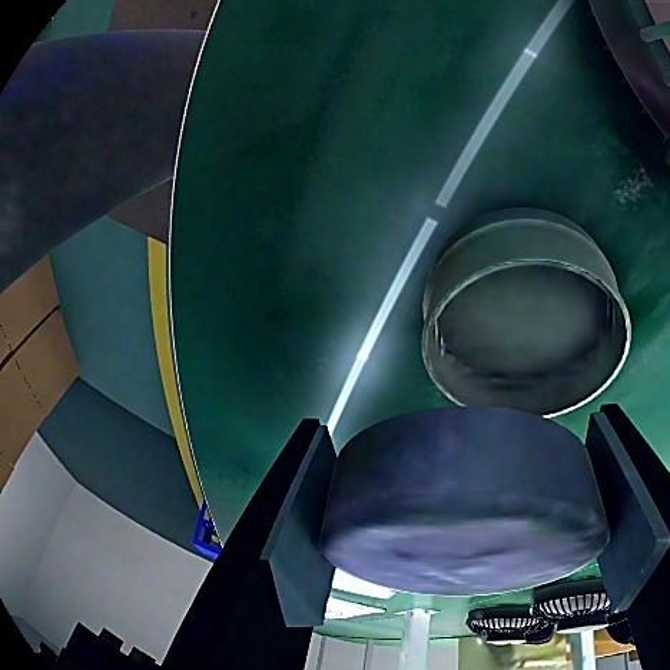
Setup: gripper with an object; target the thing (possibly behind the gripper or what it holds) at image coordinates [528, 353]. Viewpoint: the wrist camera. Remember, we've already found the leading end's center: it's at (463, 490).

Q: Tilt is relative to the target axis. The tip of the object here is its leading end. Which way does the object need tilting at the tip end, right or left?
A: Right
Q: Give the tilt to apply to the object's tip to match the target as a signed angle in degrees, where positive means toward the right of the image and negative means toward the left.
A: +4.3°
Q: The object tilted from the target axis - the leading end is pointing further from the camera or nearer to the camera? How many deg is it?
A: further, 0.8 degrees
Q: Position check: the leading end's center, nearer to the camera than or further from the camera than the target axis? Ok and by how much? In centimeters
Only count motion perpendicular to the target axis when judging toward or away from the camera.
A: further, 1.49 cm
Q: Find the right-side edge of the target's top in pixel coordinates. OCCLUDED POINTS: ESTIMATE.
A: (629, 348)
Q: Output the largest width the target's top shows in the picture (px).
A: 211 px
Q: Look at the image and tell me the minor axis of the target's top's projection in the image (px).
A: 163 px
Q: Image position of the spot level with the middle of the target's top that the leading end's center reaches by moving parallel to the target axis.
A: (467, 393)
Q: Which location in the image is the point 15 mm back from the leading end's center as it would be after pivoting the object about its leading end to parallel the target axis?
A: (460, 547)
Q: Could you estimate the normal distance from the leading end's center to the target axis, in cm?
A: 2.32 cm
